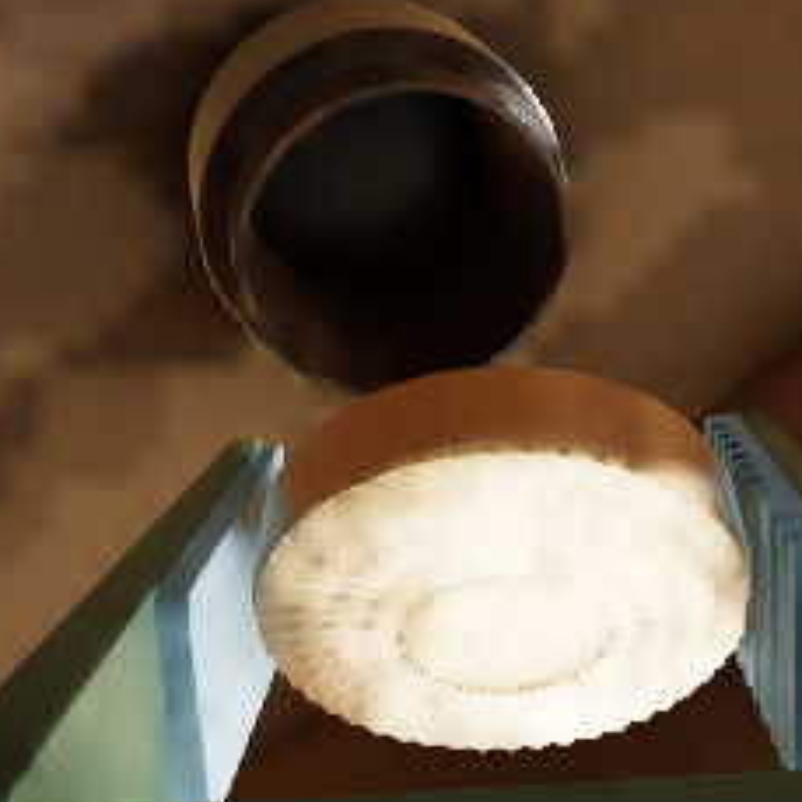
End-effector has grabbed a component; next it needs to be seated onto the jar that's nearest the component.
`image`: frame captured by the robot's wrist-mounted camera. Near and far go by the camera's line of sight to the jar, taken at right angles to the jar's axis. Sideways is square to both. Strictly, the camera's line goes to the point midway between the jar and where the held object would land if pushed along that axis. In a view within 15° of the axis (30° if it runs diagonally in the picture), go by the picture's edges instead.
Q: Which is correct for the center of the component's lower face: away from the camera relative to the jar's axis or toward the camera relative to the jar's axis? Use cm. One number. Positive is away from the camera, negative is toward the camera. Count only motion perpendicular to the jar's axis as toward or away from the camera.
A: 2.01
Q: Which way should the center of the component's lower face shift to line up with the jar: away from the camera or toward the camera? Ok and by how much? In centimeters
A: toward, 2.01 cm
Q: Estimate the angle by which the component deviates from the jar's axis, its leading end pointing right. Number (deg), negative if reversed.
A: 19
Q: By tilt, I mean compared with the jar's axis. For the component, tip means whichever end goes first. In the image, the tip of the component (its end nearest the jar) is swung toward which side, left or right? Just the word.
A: right
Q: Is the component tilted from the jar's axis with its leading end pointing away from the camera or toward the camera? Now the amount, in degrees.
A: toward, 8°
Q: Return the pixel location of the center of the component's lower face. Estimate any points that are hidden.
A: (501, 536)
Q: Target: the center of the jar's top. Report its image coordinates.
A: (410, 249)
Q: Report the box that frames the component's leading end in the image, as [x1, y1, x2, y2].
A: [265, 363, 734, 667]
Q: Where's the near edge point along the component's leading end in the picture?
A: (404, 379)
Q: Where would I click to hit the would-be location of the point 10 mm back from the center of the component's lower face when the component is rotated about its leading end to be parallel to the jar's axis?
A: (527, 590)
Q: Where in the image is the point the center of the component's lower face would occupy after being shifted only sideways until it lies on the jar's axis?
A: (485, 382)
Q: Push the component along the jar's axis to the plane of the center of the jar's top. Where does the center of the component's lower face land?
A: (427, 381)
